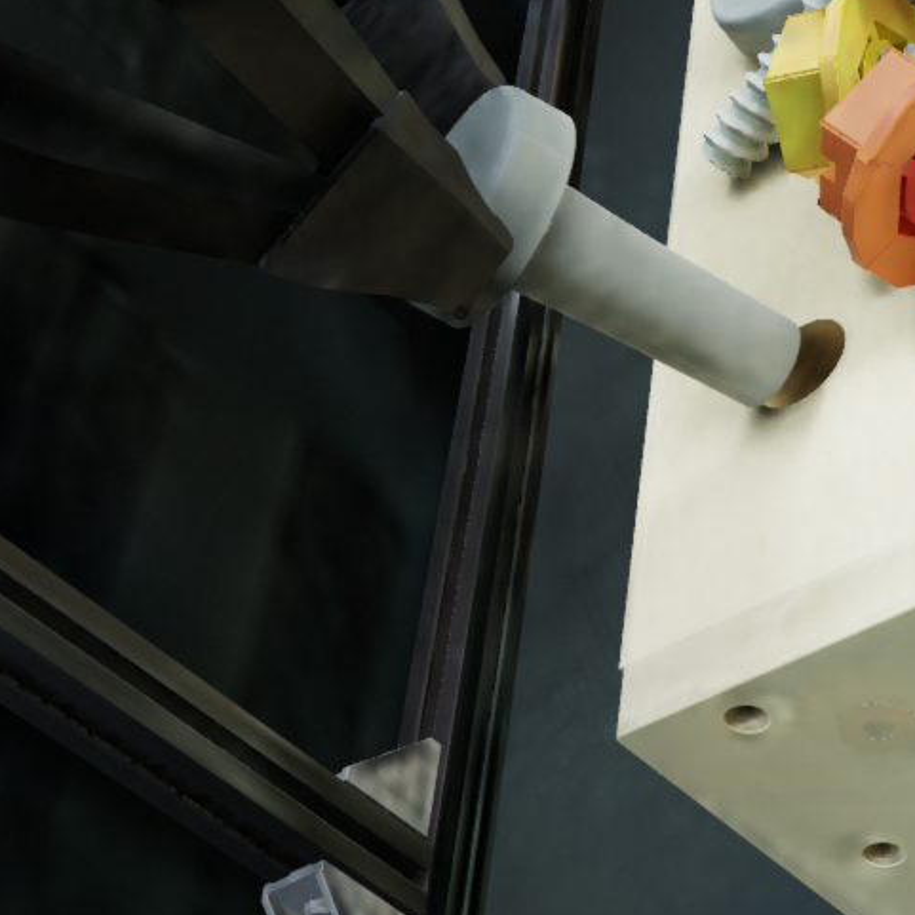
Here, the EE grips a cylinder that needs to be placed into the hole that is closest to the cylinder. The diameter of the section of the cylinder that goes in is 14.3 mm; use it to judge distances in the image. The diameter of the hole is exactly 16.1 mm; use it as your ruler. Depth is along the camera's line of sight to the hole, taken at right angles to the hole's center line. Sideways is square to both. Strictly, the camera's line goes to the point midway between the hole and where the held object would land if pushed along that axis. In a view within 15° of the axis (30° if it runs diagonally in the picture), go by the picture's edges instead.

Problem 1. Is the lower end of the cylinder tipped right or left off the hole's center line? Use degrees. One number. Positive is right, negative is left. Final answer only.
15

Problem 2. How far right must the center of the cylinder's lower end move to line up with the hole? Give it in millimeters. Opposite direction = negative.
3.1

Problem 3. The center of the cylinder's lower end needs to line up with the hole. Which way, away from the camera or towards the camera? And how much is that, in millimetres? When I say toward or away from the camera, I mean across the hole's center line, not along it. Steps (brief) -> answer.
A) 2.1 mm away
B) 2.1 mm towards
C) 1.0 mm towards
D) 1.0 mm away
Lower end at [771, 364], hole at [799, 362]
Gap along the axis ≈ 4.5 mm
Pushed straight in, it lands at [790, 383]
Its miss has a component of 7.8 px towards the camera
Scale that way ≈ 3.69 px/mm
Offset = 7.8 / 3.69 = 2.1 mm
Answer: A

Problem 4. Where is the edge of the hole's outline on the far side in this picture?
[779, 342]

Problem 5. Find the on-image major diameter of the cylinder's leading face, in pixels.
97

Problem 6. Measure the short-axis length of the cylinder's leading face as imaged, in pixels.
43

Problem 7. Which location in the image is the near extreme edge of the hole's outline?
[821, 384]

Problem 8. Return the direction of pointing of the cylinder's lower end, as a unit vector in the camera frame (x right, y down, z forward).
[0.82, 0.43, 0.38]

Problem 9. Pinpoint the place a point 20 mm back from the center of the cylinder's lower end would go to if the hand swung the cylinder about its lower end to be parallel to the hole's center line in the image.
[685, 278]

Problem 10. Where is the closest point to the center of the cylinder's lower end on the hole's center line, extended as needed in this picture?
[781, 344]

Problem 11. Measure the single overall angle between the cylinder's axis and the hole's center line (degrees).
15
